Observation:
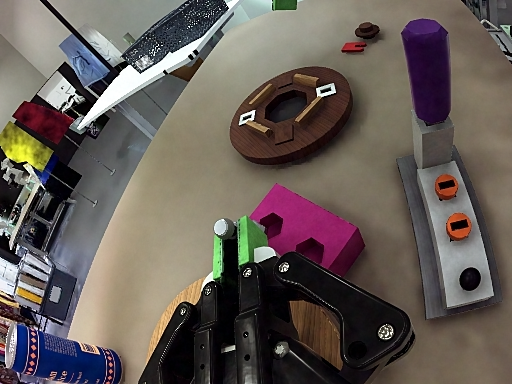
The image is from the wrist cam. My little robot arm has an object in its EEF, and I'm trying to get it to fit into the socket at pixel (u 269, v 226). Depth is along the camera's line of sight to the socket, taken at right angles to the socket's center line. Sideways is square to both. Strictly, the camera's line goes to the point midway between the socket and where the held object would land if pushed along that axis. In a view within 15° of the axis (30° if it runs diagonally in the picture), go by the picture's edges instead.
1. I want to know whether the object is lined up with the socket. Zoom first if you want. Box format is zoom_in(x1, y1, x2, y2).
zoom_in(190, 180, 320, 310)
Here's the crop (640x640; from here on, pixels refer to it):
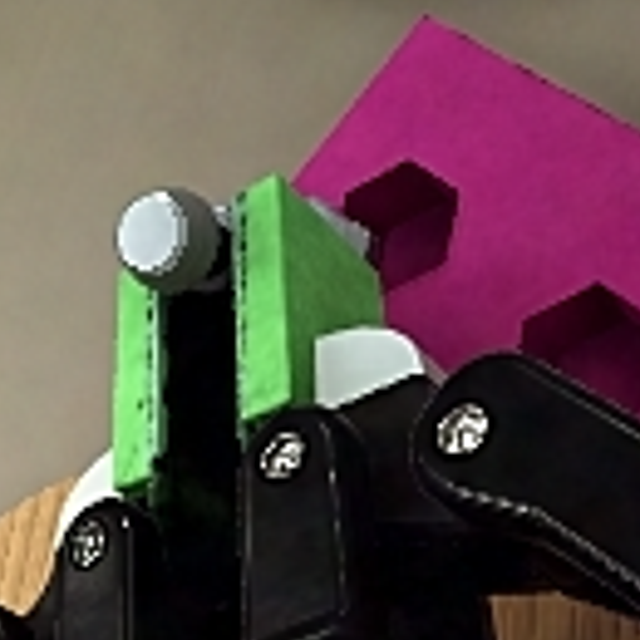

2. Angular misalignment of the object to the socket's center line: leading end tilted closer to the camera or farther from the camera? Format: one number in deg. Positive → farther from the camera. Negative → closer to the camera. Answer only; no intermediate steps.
12

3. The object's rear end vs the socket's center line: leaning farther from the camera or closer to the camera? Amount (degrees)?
Closer, 12°

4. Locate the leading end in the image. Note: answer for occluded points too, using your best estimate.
[318, 279]

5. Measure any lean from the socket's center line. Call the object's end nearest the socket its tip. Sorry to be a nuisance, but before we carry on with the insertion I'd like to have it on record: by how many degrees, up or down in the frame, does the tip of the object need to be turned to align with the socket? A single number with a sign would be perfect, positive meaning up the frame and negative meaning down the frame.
-10°

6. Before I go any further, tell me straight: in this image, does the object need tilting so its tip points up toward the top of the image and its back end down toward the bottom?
No

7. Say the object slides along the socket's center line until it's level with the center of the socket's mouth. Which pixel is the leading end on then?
[374, 321]

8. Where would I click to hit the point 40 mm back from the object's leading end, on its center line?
[149, 234]

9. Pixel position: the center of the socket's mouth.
[393, 227]

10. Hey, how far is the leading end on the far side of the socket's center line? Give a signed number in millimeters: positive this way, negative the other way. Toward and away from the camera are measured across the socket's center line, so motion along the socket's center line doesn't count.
-8.5

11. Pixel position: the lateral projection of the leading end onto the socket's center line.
[341, 179]
